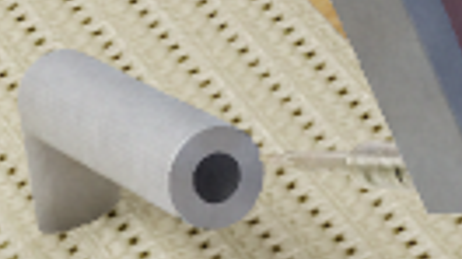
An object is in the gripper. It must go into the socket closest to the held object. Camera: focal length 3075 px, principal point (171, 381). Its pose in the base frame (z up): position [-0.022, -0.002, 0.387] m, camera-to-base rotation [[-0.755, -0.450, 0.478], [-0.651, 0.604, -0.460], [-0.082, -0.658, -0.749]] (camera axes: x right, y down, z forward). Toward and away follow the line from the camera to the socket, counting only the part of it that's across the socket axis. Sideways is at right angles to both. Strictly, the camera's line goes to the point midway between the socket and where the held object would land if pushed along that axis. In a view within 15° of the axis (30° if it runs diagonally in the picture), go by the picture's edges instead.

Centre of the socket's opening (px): (216, 177)
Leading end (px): (261, 157)
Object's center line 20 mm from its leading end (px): (314, 160)
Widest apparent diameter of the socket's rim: 53 px
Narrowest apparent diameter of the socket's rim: 46 px
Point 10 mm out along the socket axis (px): (245, 192)
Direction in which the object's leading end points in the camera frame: [-0.34, -0.09, 0.94]
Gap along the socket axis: 0.020 m
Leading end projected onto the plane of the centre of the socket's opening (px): (202, 128)

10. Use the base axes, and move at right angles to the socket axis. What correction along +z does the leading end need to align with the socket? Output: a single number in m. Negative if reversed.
-0.007

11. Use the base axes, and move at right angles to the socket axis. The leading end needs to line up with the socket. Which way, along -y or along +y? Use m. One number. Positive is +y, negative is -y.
0.001

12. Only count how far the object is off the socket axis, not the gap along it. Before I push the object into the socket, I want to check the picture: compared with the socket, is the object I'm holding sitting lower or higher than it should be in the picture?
higher

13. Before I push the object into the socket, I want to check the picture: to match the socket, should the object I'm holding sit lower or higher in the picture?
lower

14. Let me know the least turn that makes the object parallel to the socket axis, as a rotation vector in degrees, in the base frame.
[-4, -12, 0]

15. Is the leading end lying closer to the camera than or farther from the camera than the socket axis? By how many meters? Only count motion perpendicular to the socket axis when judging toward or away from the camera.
0.006 m closer

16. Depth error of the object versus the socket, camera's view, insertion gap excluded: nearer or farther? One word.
nearer

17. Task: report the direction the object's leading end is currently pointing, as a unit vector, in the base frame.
[0.74, -0.26, -0.62]

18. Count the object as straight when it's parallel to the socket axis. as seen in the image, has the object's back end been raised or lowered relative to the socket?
it's been raised.

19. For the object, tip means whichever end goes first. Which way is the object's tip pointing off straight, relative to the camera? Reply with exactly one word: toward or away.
away
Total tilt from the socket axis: 12°
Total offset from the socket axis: 0.008 m
